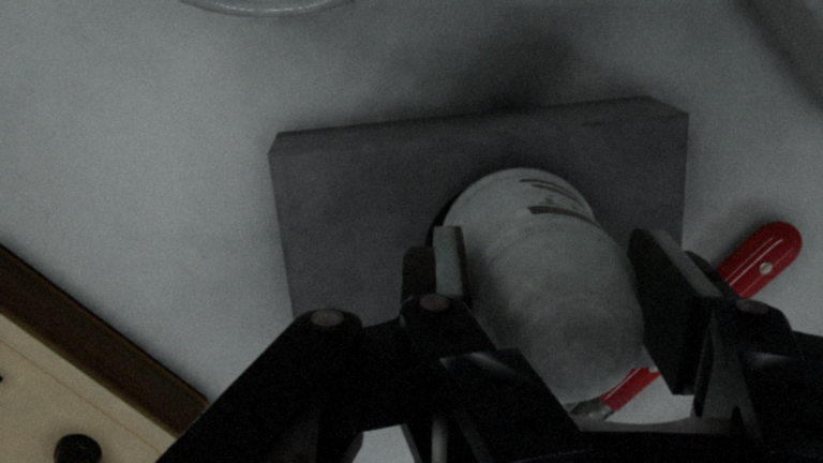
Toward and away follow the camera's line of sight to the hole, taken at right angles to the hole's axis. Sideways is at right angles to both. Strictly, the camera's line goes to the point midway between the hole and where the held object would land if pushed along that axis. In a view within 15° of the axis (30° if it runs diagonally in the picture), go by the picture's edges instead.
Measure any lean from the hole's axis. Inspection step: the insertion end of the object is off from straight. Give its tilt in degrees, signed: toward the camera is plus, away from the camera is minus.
-7°
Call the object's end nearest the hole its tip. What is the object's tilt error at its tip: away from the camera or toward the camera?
The tip is off by 7° away from the camera.
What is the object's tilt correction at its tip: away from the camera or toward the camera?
The tip needs 7° toward the camera.
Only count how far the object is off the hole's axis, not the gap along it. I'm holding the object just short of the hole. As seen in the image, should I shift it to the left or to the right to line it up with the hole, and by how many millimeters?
To the left, 4.8 mm
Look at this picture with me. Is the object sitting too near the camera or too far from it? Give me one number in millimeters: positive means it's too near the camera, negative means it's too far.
+2.7 mm
